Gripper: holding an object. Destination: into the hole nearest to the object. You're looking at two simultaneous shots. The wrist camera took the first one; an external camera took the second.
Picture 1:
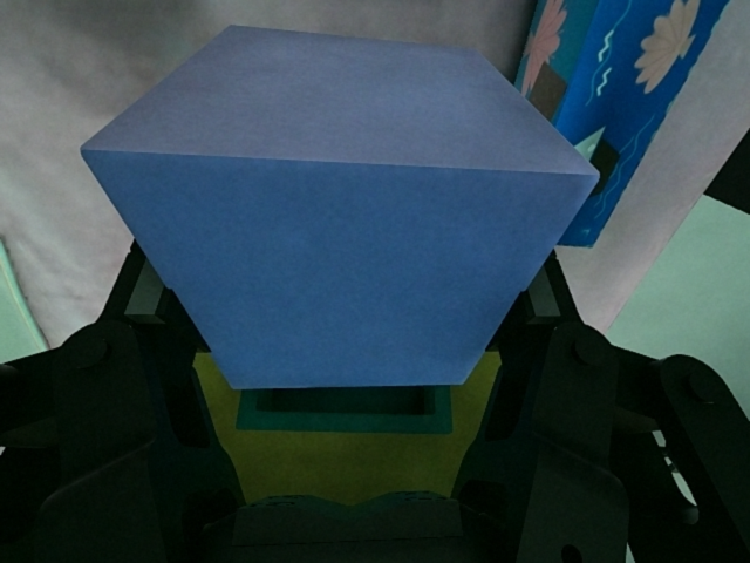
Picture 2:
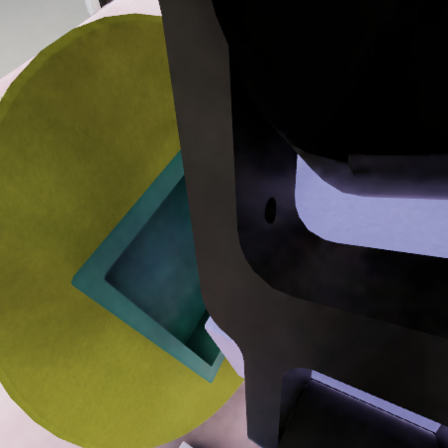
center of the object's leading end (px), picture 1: [350, 295]
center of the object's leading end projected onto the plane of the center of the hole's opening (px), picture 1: [351, 314]
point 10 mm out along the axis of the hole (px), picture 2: [232, 266]
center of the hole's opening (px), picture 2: [213, 263]
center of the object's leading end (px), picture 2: [264, 277]
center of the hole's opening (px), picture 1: [350, 322]

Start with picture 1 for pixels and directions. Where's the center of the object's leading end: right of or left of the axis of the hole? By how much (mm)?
0.5 mm right

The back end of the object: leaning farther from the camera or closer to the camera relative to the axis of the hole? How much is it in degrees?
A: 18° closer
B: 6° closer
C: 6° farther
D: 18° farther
D

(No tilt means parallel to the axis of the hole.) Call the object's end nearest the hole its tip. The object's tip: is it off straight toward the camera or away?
Toward, by 18°.

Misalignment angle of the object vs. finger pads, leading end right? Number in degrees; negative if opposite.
1
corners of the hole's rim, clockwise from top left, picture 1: [280, 246], [427, 252], [435, 415], [254, 410]
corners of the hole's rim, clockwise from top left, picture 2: [216, 133], [270, 255], [211, 366], [101, 278]
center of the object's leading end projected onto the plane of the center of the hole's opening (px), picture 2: [217, 269]

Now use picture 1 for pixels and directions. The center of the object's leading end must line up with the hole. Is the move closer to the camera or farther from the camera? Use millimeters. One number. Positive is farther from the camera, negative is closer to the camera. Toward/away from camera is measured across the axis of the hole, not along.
-3.8

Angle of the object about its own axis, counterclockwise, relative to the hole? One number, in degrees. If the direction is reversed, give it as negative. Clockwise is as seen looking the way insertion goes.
3

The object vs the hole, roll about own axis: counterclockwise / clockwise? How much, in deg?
3° counterclockwise
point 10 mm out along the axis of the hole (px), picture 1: [350, 315]
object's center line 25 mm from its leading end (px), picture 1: [349, 244]
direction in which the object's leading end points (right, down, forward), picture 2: [-0.85, -0.33, 0.41]
